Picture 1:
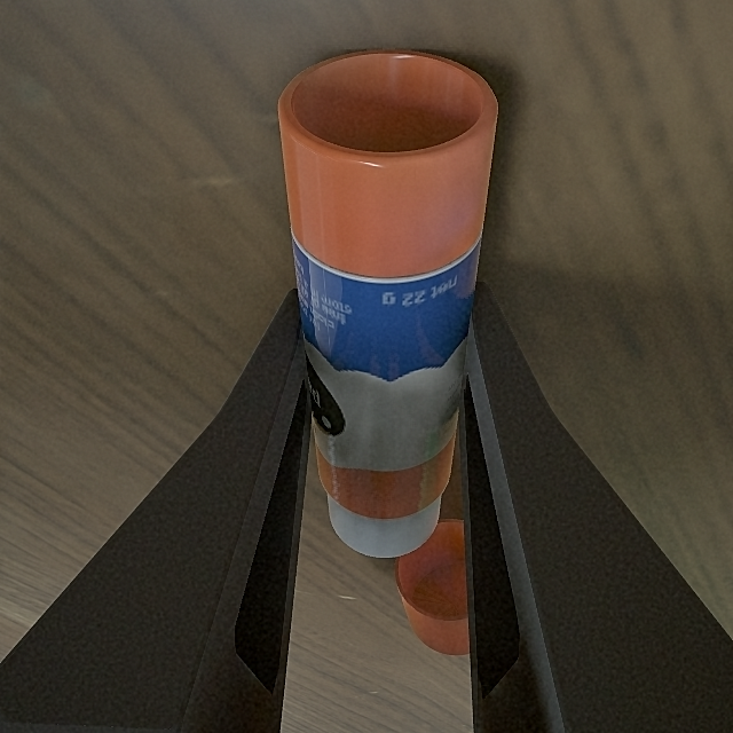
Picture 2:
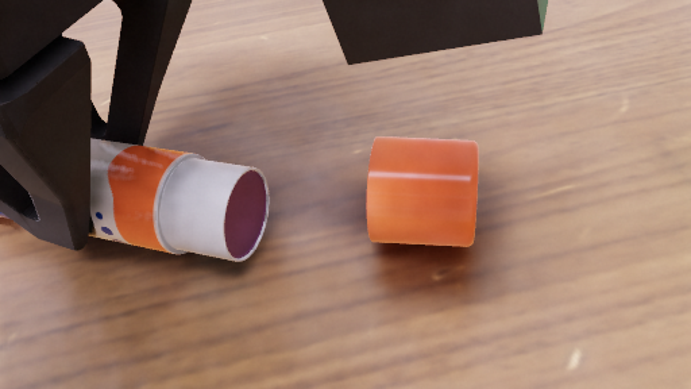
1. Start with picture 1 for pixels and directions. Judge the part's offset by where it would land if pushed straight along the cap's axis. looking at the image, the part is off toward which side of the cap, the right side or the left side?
the left side
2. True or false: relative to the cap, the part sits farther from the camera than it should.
True
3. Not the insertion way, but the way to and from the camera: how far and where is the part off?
1.9 mm too far from the camera
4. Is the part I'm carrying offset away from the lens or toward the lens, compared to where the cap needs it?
It's offset away from the lens.
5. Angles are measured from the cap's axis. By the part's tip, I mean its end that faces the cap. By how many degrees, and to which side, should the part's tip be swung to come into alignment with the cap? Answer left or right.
8 degrees, right
